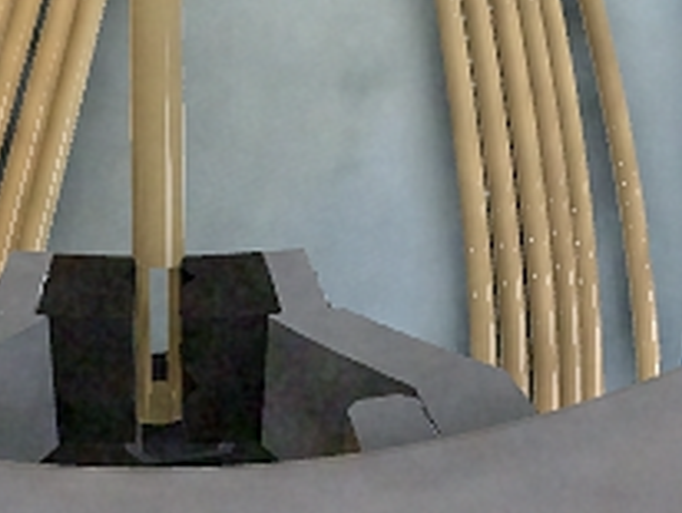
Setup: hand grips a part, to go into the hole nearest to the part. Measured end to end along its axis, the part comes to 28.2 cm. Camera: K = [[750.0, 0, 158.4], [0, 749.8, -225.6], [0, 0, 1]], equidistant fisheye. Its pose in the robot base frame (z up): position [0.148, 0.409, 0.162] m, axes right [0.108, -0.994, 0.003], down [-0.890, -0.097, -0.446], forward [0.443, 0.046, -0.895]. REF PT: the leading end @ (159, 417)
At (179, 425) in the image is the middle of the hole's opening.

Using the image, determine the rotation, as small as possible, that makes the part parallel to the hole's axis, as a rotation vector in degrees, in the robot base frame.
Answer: [2, -21, 0]
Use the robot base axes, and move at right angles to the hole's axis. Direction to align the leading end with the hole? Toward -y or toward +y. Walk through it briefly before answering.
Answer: Move to the right ≈ 2.4 mm, along [0.11, -0.99, 0.02]
Move further from the camera ≈ 0.4 mm, along [0.48, 0.04, -0.87]
y: 2.4 × -0.99 + 0.4 × 0.04 = -2.4 mm
Answer: -y
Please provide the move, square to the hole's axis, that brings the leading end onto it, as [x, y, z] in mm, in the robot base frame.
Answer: [0.5, -2.3, -0.4]
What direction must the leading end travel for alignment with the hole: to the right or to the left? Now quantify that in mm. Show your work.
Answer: Leading end at (159, 417), hole at (179, 425)
Gap along the axis ≈ 2.4 mm
Pushed straight in, it lands at (159, 428)
Its miss has a component of 19.7 px to the left
Scale that way ≈ 8.34 px/mm
Offset = 19.7 / 8.34 = 2.4 mm
Answer: Right, 2.4 mm
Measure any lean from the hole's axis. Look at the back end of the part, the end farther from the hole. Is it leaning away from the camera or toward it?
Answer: Away
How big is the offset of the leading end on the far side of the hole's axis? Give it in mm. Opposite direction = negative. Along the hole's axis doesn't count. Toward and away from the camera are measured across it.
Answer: -0.4
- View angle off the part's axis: 60°
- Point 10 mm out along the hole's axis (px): (180, 377)
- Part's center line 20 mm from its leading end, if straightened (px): (158, 308)
